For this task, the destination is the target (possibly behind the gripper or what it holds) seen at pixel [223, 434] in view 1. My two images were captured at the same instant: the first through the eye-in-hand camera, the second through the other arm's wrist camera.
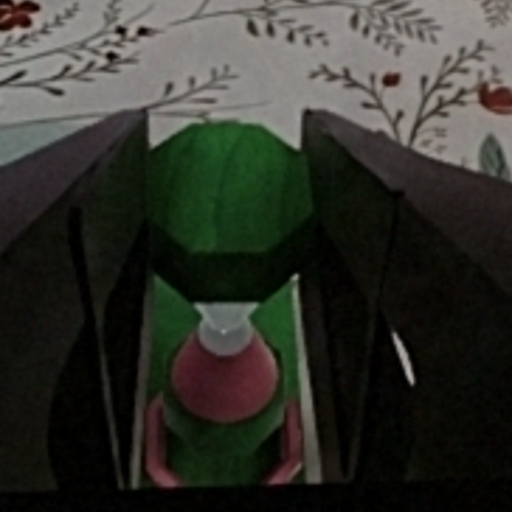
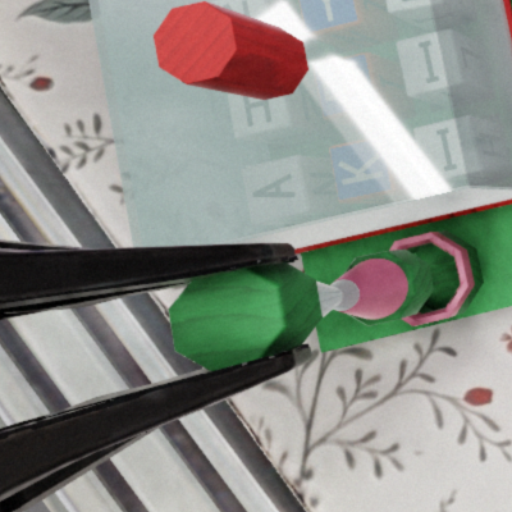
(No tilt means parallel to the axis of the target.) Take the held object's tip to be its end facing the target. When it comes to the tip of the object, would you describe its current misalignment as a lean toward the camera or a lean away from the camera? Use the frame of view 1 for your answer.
Toward
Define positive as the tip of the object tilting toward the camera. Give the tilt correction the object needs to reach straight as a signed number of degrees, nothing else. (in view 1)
-8
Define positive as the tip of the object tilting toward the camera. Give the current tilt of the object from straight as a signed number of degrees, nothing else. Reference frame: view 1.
8
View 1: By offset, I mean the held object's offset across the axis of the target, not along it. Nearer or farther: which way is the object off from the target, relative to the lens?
Farther
